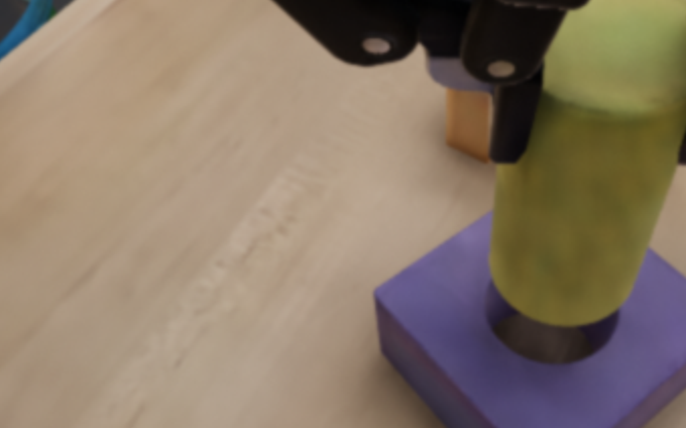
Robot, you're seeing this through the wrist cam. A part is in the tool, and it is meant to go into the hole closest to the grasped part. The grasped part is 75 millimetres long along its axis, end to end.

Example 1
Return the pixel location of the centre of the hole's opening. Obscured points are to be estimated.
[551, 304]
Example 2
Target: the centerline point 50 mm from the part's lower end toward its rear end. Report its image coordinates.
[591, 132]
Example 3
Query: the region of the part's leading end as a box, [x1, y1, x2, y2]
[489, 205, 635, 327]
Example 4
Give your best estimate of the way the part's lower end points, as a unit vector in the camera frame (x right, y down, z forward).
[0.01, 0.57, 0.82]
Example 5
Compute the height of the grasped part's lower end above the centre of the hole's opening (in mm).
27.0 mm
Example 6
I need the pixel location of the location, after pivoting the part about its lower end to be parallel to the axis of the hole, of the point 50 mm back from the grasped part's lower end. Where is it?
[592, 129]
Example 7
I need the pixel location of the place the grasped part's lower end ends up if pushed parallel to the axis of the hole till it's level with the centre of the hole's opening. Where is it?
[550, 315]
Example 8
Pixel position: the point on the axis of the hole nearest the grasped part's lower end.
[563, 251]
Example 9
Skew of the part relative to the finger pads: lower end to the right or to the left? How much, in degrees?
0 degrees
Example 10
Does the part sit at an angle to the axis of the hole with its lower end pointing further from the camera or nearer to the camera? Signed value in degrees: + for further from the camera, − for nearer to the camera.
1
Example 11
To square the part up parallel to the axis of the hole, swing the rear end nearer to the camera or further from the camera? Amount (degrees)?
Further, 1 degree
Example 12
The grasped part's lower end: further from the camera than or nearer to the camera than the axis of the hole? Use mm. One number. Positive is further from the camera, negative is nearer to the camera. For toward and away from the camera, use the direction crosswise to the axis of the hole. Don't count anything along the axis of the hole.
-4.0
